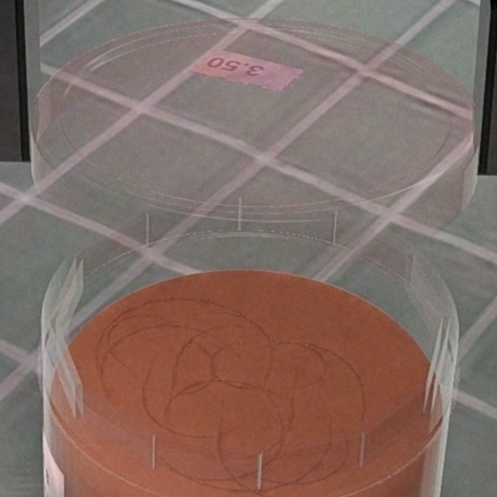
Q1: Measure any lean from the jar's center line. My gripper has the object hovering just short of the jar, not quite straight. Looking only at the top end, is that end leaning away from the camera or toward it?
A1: Away from the camera.

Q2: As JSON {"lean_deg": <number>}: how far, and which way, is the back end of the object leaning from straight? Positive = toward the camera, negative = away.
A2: {"lean_deg": -8}

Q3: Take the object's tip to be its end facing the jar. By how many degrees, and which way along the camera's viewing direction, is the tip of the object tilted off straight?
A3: 8° toward the camera

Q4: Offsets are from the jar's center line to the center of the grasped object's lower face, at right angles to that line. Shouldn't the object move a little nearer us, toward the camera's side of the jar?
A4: Yes
